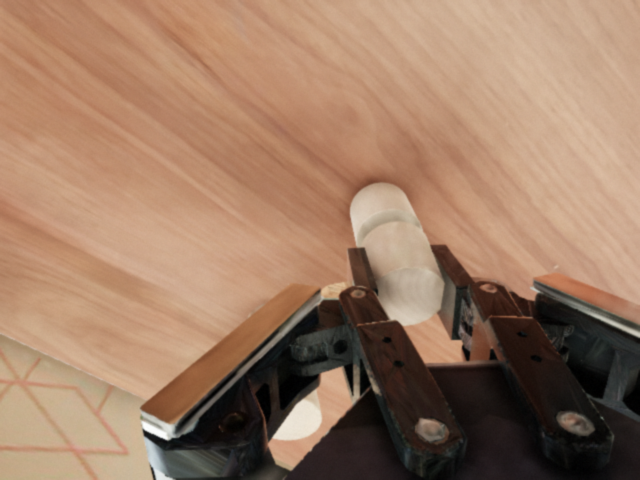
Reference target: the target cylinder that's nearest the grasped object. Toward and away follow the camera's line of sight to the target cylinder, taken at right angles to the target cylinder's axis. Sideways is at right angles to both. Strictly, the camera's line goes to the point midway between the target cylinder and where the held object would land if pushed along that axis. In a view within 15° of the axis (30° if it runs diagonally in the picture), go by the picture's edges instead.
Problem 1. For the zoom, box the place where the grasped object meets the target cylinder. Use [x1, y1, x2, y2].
[320, 180, 490, 350]
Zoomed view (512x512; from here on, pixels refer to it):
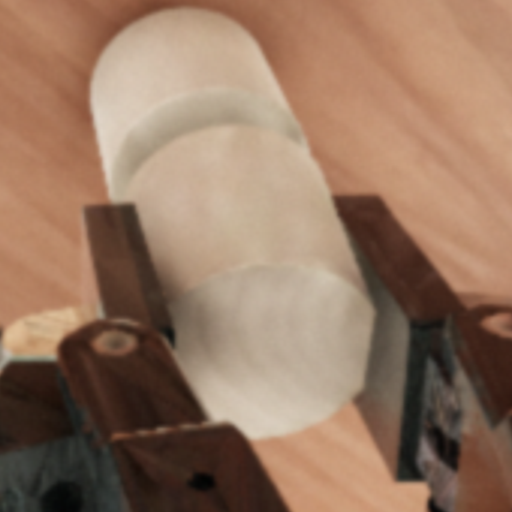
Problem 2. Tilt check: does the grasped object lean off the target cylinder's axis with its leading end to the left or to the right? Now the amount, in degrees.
right, 2°
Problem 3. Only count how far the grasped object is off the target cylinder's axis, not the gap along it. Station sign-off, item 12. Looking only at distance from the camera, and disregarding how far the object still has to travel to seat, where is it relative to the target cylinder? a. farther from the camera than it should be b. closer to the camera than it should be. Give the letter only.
a
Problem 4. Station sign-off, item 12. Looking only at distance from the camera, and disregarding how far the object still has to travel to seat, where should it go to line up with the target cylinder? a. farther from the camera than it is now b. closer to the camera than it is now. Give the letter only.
b
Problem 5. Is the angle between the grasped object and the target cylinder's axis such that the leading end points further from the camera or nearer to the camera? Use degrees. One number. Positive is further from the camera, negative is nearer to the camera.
-3
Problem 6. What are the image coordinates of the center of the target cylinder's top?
(210, 180)
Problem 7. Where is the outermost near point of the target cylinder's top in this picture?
(180, 95)
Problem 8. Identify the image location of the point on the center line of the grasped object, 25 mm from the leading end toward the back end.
(257, 327)
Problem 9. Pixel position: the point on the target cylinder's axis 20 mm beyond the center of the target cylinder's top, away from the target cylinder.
(238, 259)
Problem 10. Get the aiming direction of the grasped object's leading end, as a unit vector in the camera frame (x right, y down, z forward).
[-0.02, -0.56, 0.83]
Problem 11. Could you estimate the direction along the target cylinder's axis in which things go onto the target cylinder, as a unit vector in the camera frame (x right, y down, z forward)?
[-0.03, -0.51, 0.86]
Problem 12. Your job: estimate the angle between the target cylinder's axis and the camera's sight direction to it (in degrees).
33°
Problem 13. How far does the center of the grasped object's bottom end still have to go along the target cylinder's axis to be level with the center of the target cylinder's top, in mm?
4 mm
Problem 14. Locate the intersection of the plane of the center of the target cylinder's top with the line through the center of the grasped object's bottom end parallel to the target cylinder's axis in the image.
(217, 193)
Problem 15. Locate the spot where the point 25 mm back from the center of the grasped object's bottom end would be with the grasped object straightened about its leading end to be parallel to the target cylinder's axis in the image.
(261, 317)
